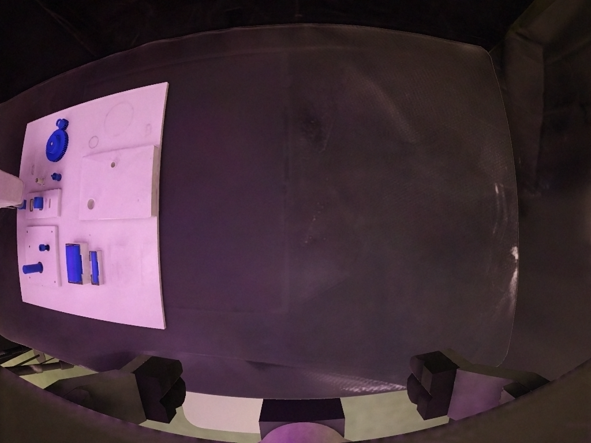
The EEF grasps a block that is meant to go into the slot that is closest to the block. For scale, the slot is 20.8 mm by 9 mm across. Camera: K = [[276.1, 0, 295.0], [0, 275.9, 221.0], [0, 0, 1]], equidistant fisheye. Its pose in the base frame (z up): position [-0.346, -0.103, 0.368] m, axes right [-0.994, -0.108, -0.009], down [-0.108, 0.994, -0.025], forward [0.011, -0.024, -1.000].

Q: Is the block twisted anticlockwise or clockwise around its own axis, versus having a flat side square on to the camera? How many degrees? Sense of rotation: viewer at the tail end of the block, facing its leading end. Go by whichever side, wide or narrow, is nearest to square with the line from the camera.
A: Can't tell exactly from this view: probably between 29° clockwise and 21° anticlockwise. A closer look or another angle would help.
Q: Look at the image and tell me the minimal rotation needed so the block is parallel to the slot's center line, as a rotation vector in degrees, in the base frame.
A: [-4, -2, 0]
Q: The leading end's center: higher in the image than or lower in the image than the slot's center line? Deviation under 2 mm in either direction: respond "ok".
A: ok
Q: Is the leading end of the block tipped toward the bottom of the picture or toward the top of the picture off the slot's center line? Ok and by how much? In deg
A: Unclear from this view: probably between 17° up and 20° down. I'd look again from closer, or from another side.
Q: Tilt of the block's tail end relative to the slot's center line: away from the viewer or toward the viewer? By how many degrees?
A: Hard to tell from this view: probably between 19° toward and 17° away. I'd look again from closer, or from another side.
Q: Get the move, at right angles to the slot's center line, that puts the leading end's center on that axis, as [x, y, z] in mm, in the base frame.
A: [-0.1, -0.5, 0.0]
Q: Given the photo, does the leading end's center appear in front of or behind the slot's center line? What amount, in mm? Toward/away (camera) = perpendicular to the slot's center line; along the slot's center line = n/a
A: Unclear from this view: somewhere between 9 mm in front and 8 mm behind. A closer look or another angle would help.
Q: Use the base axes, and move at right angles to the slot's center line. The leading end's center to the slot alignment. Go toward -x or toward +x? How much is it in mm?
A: Hard to tell from this view: somewhere between 14 mm -x and 3 mm +x. A closer look or another angle would help.
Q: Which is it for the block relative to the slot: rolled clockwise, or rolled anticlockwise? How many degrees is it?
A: Can't tell exactly from this view: probably between 11° clockwise and 39° anticlockwise. I'd look again from closer, or from another side.
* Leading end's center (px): (25, 204)
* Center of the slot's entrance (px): (31, 205)
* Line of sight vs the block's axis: 59°
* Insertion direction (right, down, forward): [0.01, 0.02, 1.00]
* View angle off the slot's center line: 55°
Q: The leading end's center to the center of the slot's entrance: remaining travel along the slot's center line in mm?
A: Unclear at this size: about 7 to 70 mm. A closer look would help.
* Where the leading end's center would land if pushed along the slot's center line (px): (31, 205)
